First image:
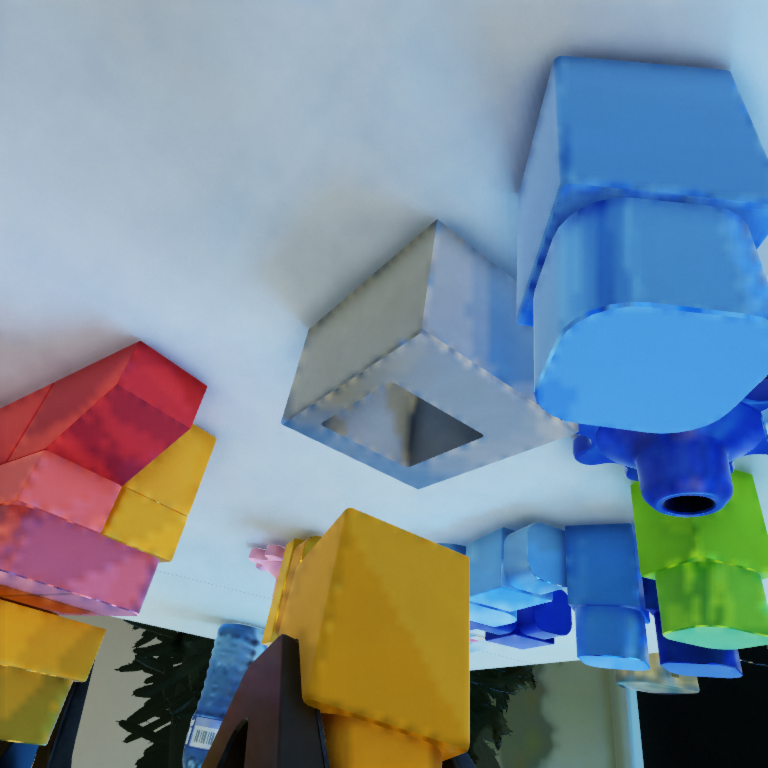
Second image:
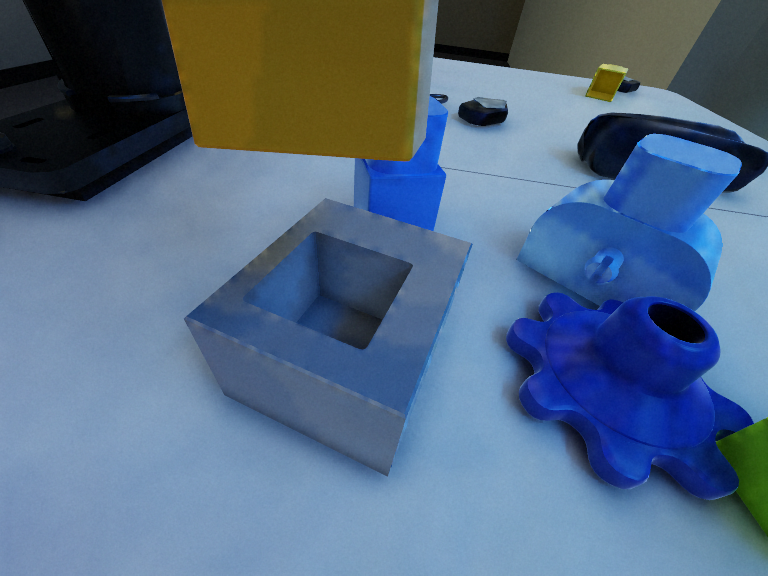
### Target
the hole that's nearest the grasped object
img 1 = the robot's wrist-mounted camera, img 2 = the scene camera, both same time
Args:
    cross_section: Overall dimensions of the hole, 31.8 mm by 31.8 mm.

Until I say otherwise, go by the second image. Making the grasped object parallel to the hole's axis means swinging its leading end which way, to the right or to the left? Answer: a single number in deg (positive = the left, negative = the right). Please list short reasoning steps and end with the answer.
Leading end at (331, 142)
10 mm back along its center line: (329, 74)
If it were straight, that would be at (330, 75)
The difference has a component of 0.9 px to the left
At about 6.52 px/mm, that's 0.9 / 6.52 = 0.1 mm
Its rear end leans asin(0.1 / 10) = 1° that way, so its leading end points to the right
So: +1
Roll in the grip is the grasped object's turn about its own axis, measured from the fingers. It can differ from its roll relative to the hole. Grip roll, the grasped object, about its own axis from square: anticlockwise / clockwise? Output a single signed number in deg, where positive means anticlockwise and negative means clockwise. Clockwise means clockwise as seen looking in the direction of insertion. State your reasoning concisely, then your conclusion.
Across its leading end, its midline runs from (249, 137) to (420, 148)
Square in the fingers, that would run from (257, 136) to (417, 150)
So it's rolled about 10° anticlockwise
So: +10
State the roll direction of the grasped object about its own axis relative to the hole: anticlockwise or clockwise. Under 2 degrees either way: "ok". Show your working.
Across its leading end, its midline runs from (249, 137) to (420, 148)
Matched to the hole, that would run from (260, 136) to (416, 150)
So it's rolled about 12° anticlockwise
So: anticlockwise
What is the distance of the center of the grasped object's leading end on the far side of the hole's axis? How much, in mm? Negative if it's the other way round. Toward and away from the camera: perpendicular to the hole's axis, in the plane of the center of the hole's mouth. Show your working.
The second image: leading end at (331, 142), hole at (334, 280)
The first image: leading end at (379, 562), hole at (400, 429)
Let g be the gap along the axis, d the offset away from the second image's camera, and s the offset to the right in the second image
s ≈ 0.0 mm
In the second image it looks 24.0 mm out along the axis: 0.73 g + 0.69 d = 24.0
In the first image it looks 31.3 mm out along the axis: 0.87 g - 0.49 d + 0.04 s = 31.3
Solving: g = 34.8 mm, d = -2.1 mm
So: -2.1
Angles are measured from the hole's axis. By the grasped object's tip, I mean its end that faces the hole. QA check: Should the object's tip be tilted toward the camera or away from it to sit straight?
The tip should be tilted 15° away from the camera.
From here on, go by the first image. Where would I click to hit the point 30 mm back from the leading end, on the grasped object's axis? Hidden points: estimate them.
(359, 702)
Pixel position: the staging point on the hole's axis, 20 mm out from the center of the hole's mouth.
(389, 499)
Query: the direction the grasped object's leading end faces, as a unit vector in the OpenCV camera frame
[0.12, -0.65, 0.75]
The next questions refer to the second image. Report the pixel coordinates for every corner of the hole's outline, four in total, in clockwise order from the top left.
(240, 299), (313, 230), (414, 264), (364, 351)
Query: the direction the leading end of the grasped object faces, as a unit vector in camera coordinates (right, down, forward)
[-0.04, 0.87, 0.50]
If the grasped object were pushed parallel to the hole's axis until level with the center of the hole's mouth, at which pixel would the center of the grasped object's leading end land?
(335, 285)
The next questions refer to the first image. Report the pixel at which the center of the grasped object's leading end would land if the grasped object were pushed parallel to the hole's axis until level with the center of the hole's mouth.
(399, 433)
